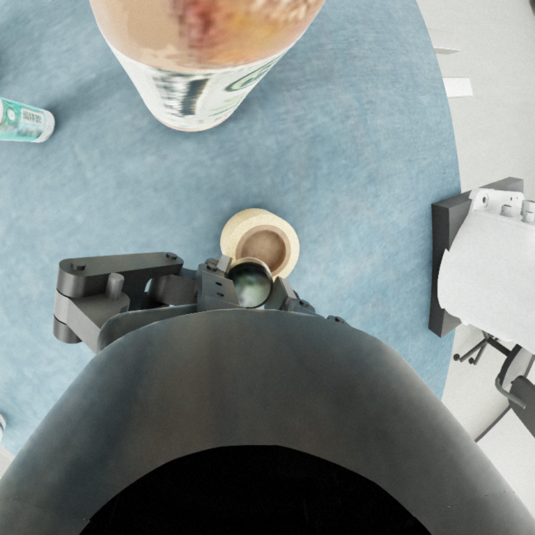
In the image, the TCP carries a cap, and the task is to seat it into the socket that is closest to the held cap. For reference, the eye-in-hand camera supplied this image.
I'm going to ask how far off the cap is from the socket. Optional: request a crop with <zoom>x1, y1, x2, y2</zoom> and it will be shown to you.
<zoom>160, 190, 310, 340</zoom>
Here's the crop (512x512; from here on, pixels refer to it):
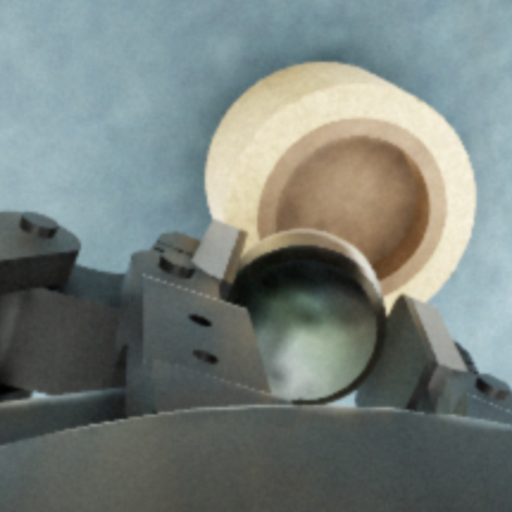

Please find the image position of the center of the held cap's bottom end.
x=301, y=307

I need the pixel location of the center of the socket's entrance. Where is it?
x=354, y=214

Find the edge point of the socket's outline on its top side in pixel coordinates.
x=354, y=136

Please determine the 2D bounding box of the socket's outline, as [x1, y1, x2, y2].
[276, 136, 429, 288]

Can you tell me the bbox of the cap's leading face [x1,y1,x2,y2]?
[221, 228, 382, 380]

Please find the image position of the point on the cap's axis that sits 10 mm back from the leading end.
x=302, y=325

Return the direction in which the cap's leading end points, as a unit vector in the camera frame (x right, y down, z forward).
[-0.08, -0.27, 0.96]

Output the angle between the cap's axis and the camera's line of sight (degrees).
18

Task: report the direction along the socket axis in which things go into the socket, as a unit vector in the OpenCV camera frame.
[-0.28, -0.34, 0.90]

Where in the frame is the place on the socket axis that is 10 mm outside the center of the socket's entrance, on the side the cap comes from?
x=368, y=229

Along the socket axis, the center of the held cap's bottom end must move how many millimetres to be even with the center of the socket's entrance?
15.4 mm

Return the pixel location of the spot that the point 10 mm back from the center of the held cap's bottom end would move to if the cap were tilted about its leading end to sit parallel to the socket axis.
x=314, y=328

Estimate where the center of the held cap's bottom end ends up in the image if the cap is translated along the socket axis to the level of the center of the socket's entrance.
x=285, y=277

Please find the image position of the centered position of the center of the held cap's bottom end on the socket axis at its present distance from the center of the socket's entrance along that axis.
x=376, y=239

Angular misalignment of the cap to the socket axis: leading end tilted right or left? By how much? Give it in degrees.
12° right

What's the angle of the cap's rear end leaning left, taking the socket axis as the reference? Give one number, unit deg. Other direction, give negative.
+12

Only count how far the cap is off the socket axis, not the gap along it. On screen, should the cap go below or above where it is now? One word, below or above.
above

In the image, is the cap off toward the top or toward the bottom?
Bottom

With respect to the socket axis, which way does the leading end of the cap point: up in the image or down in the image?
Down

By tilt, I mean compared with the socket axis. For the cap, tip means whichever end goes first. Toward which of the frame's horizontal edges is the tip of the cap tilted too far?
Toward the bottom edge
